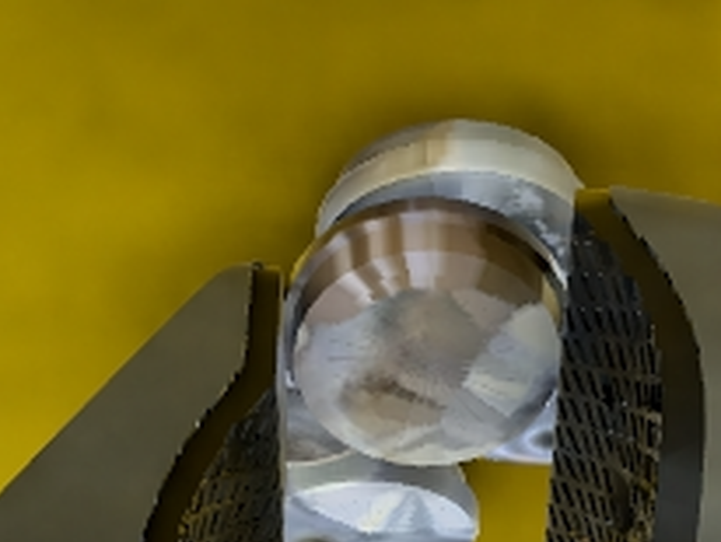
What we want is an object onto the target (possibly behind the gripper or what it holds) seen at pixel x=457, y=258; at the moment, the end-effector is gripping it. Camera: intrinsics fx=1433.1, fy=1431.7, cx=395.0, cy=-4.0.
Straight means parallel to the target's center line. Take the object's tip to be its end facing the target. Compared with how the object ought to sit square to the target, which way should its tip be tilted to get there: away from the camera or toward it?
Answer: Toward it
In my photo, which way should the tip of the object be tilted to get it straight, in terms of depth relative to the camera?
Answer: Toward the camera
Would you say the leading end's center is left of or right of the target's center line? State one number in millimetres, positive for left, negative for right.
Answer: 3.0
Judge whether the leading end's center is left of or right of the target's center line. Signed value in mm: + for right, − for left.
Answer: -3.0
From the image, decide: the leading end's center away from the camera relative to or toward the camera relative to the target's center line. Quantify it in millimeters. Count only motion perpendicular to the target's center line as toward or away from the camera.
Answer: 2.9 mm away
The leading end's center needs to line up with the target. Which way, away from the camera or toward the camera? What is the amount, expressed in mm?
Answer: 2.9 mm toward
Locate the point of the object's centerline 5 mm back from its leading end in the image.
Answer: [427, 350]
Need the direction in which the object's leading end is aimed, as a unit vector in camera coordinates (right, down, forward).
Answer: [-0.01, -0.41, 0.91]
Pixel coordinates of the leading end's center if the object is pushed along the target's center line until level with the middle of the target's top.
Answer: [425, 278]
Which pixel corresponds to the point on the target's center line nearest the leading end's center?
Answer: [459, 295]
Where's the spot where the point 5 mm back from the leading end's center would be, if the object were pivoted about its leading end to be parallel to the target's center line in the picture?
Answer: [426, 364]
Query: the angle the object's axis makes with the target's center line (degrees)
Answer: 19.1
